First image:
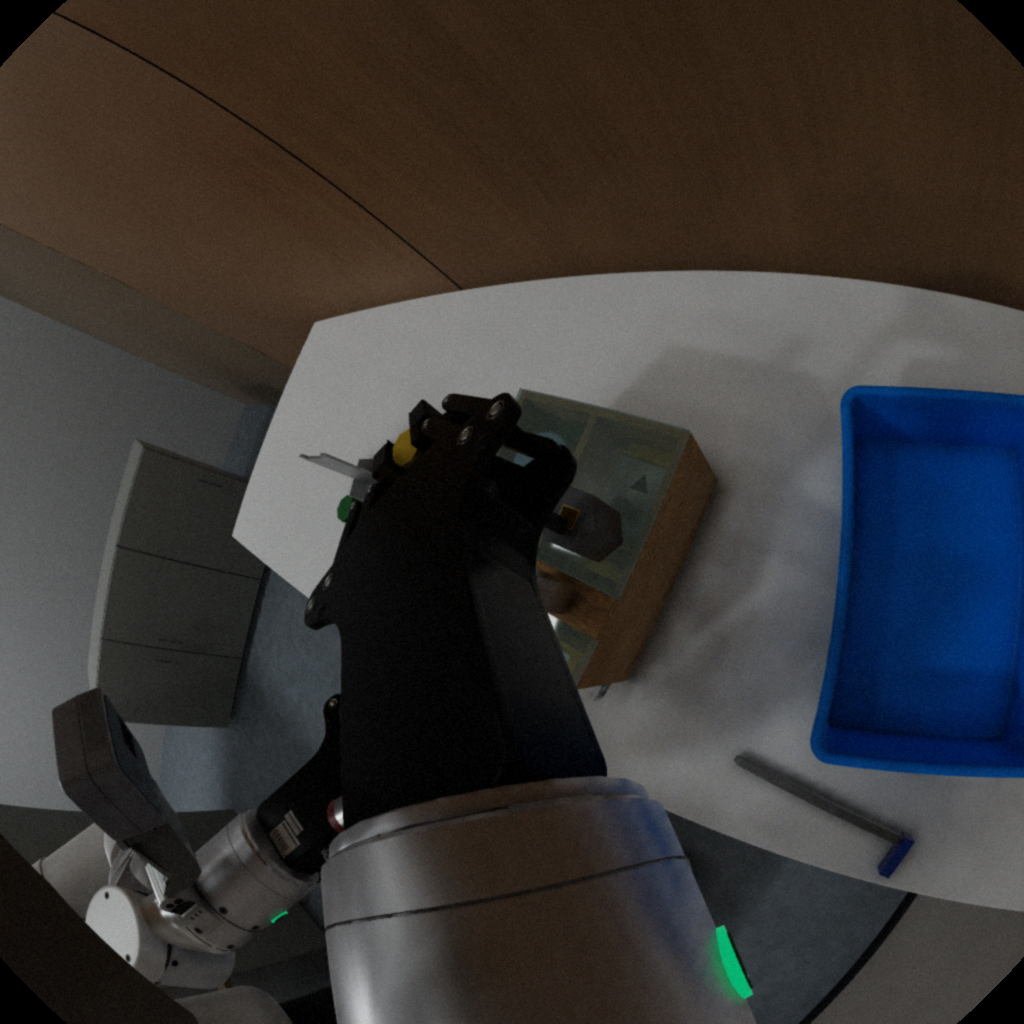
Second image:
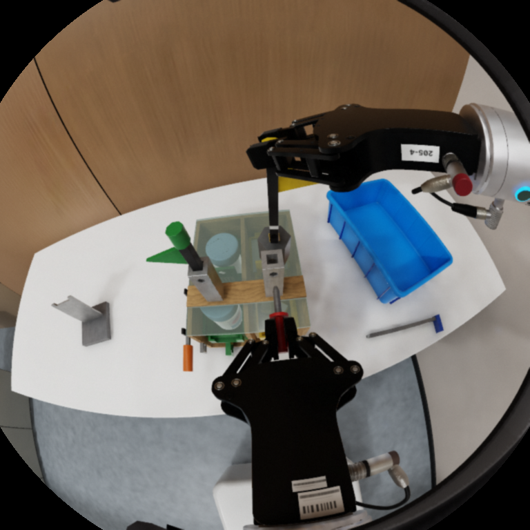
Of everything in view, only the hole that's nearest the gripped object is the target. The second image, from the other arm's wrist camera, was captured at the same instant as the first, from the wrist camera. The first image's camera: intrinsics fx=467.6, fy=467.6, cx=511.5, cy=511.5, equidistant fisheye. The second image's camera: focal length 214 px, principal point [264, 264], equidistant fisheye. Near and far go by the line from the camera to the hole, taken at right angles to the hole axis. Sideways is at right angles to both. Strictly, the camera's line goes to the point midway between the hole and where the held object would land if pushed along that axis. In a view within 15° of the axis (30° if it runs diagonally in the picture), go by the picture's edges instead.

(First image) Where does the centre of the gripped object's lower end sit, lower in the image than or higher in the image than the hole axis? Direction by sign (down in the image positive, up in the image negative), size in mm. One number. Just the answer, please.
5.9
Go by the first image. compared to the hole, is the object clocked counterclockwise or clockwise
clockwise
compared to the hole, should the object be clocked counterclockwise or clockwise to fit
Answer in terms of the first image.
counterclockwise
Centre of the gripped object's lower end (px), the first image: [562, 526]
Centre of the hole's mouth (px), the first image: [567, 517]
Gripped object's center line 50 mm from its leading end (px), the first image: [512, 501]
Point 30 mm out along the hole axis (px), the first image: [540, 502]
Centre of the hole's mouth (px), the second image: [274, 237]
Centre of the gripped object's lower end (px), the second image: [274, 241]
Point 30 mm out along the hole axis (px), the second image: [273, 219]
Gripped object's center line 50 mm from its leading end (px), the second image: [273, 209]
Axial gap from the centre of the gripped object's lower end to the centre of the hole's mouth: 0.8 mm
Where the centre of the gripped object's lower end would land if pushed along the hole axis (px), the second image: [274, 241]
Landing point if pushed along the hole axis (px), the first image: [562, 526]
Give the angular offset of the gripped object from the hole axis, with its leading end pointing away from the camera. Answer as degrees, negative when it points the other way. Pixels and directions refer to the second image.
-1
